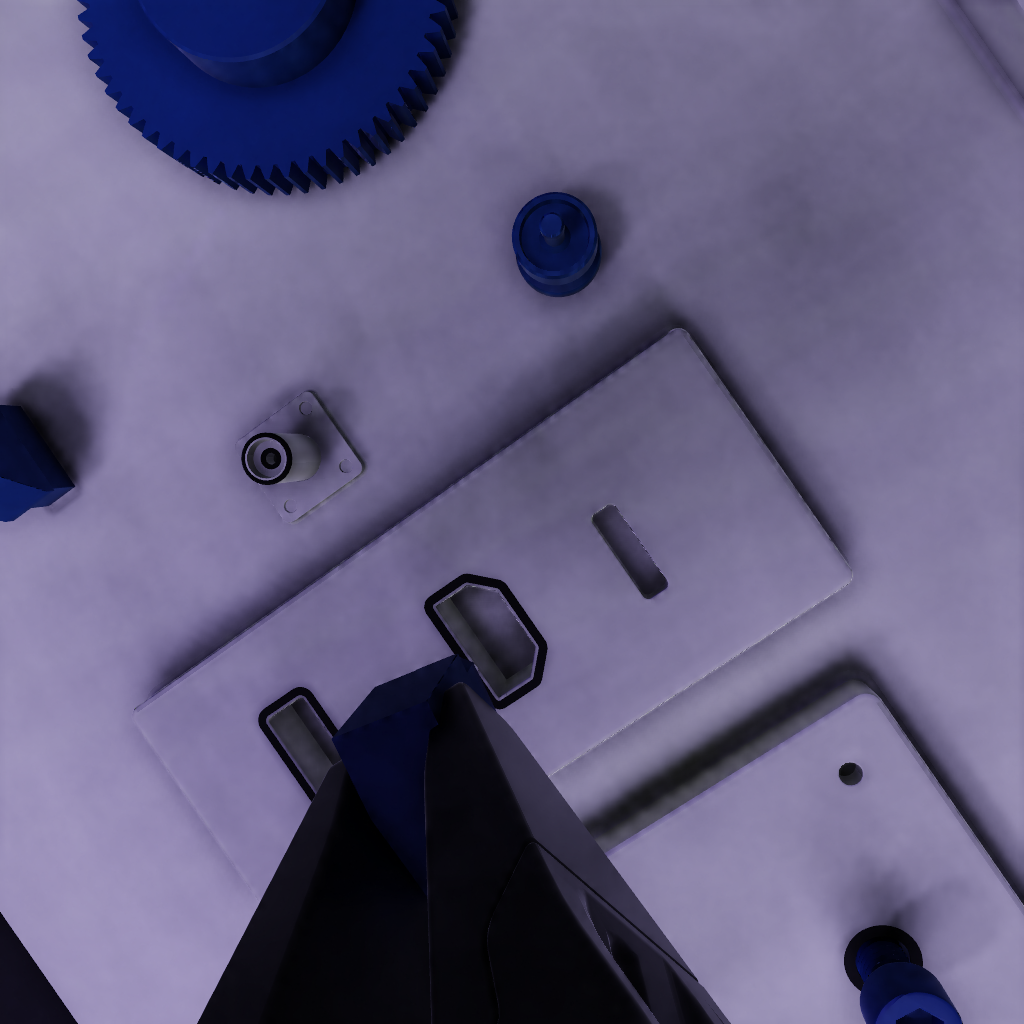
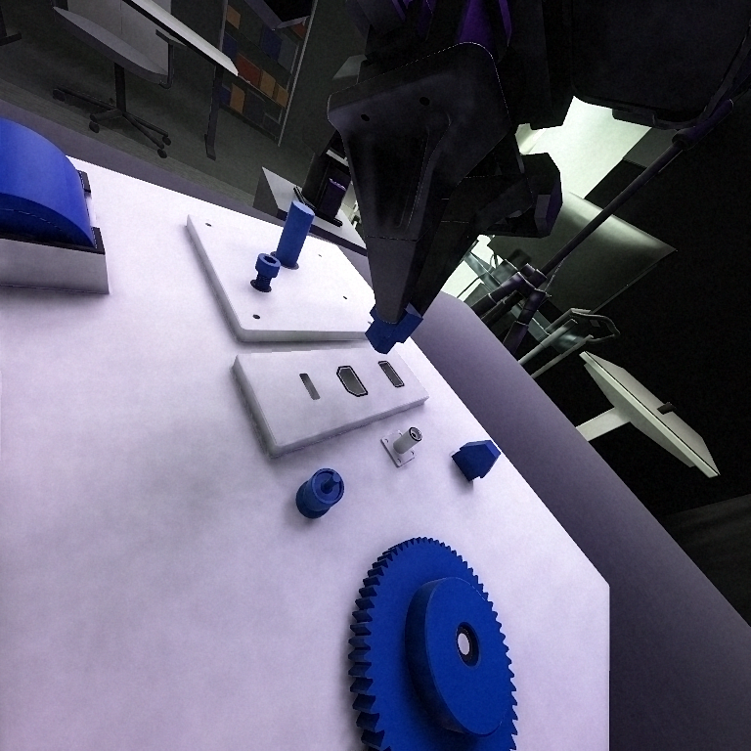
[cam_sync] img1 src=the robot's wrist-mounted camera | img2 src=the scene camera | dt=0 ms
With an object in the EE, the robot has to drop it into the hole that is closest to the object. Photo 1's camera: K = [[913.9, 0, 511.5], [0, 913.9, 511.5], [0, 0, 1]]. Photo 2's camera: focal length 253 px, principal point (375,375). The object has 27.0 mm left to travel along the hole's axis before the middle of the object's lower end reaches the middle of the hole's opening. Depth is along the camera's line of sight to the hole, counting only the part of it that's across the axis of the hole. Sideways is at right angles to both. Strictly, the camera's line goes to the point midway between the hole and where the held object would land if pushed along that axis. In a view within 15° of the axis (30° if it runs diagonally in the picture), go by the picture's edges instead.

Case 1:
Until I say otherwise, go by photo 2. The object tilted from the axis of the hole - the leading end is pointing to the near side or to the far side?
Near side

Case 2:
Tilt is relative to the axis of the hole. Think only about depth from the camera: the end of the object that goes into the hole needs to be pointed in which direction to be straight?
Away from the camera

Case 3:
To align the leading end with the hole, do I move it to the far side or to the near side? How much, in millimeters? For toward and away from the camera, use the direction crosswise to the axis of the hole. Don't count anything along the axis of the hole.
4.7 mm to the near side

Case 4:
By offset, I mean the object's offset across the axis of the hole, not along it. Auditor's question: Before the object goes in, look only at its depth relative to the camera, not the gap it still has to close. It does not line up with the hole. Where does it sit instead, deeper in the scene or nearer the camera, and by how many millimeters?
Deeper in the scene, 4.7 mm

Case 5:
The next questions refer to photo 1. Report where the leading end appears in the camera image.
(466,712)

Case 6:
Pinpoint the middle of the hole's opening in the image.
(491,635)

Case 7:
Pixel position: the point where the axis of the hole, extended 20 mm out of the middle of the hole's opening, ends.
(474,664)

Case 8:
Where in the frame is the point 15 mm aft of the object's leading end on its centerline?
(442,760)

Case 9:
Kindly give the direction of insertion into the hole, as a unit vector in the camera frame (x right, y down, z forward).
[0.10, -0.07, 0.99]

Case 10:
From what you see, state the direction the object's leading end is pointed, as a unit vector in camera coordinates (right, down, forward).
[0.15, -0.17, 0.97]

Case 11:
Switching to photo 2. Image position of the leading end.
(374,342)

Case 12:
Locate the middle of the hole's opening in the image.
(350,380)

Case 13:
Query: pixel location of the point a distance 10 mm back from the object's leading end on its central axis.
(385,328)

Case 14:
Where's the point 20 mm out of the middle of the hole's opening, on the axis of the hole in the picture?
(368,357)

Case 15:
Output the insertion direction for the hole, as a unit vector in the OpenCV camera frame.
[-0.52, 0.63, 0.58]

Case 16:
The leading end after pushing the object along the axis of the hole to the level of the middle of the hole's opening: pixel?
(351,374)

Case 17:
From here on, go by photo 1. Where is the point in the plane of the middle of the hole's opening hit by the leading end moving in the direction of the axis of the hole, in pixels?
(491,665)
